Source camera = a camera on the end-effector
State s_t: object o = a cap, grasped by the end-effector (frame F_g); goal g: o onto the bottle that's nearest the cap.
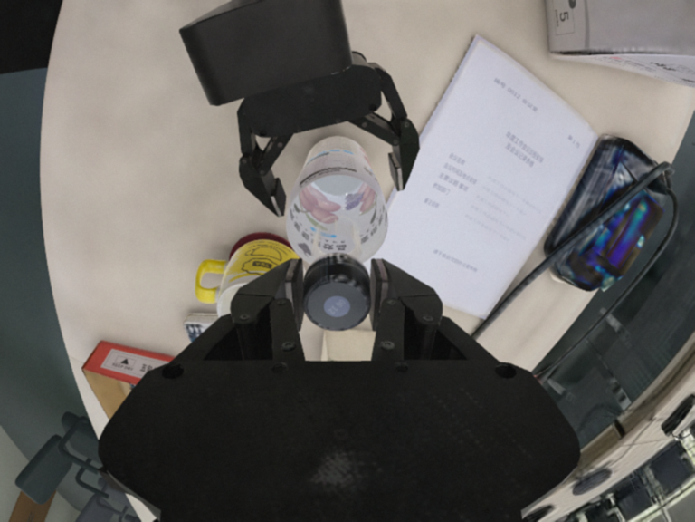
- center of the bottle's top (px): (336, 254)
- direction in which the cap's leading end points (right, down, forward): [-0.03, -0.49, 0.87]
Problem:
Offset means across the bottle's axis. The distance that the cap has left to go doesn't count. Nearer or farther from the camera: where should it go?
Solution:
nearer
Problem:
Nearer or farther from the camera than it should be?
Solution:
farther
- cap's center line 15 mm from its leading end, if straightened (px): (336, 299)
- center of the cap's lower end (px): (336, 281)
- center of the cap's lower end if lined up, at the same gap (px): (336, 272)
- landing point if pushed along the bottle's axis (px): (336, 262)
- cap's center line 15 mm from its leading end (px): (336, 299)
